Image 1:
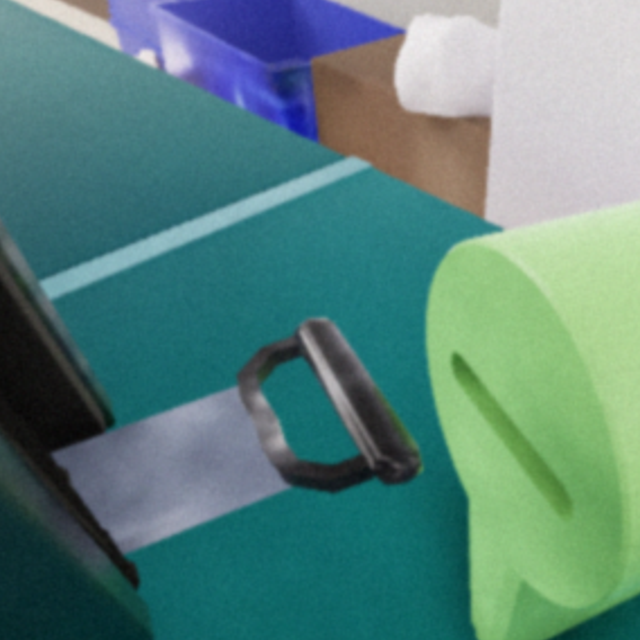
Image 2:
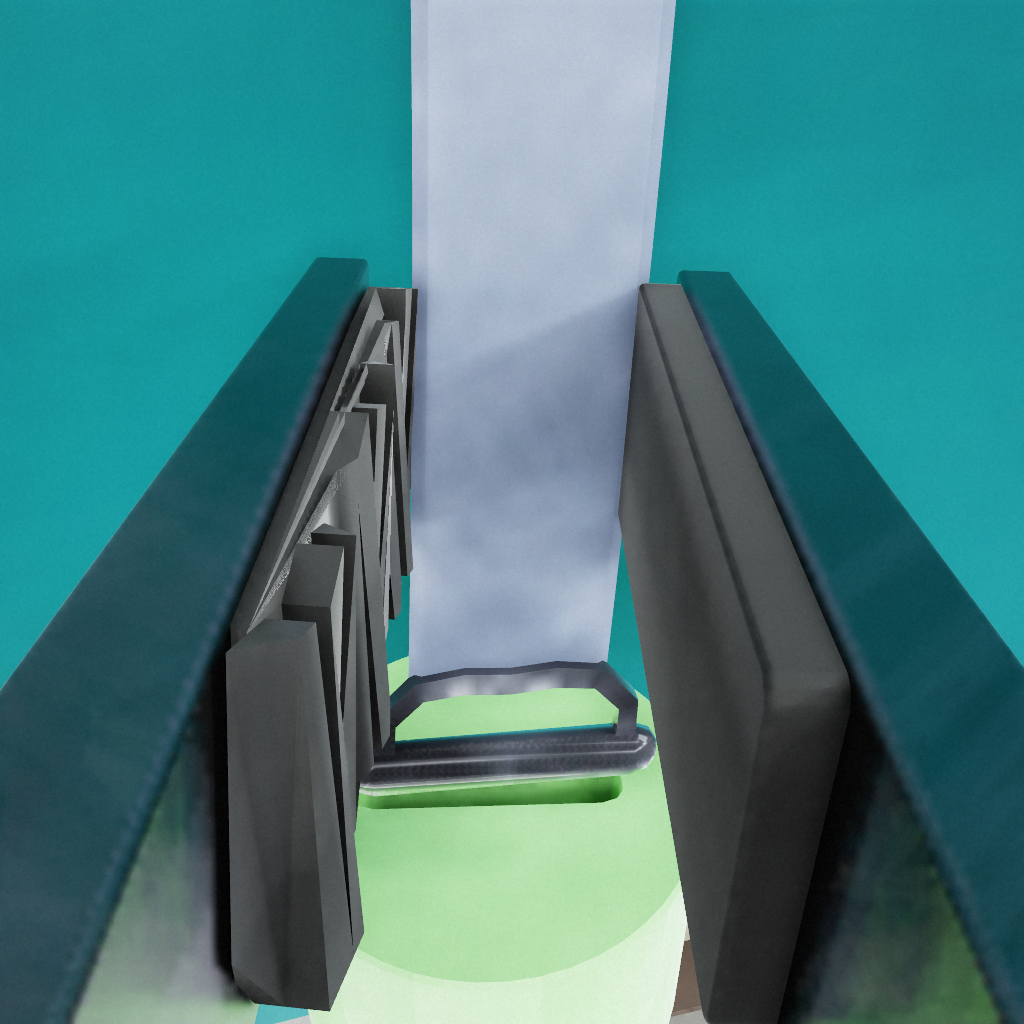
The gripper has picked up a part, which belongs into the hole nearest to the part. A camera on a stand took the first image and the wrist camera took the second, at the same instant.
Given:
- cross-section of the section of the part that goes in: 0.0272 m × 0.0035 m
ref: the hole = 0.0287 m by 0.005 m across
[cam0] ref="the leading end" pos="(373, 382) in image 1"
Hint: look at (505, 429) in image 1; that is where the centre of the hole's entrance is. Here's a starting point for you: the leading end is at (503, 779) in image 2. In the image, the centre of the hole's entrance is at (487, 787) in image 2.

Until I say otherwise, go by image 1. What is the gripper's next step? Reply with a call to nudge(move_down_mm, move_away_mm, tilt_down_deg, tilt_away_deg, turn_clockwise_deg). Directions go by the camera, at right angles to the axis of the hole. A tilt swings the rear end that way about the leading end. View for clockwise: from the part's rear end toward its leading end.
nudge(9.3, 8.0, -6, -6, 4)
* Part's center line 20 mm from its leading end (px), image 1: (176, 466)
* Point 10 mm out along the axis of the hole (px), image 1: (430, 455)
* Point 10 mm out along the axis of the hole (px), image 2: (486, 722)
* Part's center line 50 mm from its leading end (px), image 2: (495, 213)
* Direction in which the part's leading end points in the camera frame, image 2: [0.01, 0.88, 0.47]
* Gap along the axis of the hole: 15.9 mm
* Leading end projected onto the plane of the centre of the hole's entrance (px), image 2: (504, 886)
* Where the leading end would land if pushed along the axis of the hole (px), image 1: (508, 342)

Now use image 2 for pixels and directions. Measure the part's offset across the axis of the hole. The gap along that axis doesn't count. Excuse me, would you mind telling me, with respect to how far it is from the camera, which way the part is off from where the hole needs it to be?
Too near the camera

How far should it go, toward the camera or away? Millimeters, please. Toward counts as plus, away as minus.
-12.2 mm
